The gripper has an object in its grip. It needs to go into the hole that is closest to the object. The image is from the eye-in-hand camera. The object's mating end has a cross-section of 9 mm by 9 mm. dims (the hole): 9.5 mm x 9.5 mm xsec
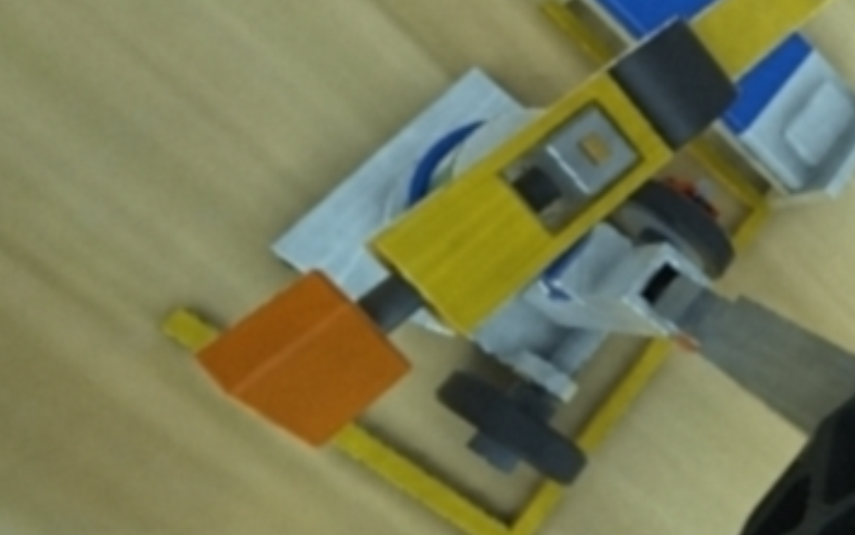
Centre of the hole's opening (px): (669, 290)
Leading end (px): (675, 299)
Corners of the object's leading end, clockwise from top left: (675, 274), (698, 295), (675, 324), (650, 303)
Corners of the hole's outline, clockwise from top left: (667, 256), (700, 285), (672, 323), (637, 295)
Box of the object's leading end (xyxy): [650, 274, 698, 324]
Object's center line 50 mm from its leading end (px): (796, 377)
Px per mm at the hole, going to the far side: 4.4
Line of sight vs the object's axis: 26.3°
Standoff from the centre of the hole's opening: 11.3 mm
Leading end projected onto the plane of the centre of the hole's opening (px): (655, 299)
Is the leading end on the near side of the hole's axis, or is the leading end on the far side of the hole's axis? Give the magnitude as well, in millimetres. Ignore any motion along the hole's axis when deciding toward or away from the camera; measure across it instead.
Near side, 3.0 mm
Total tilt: 13.0°
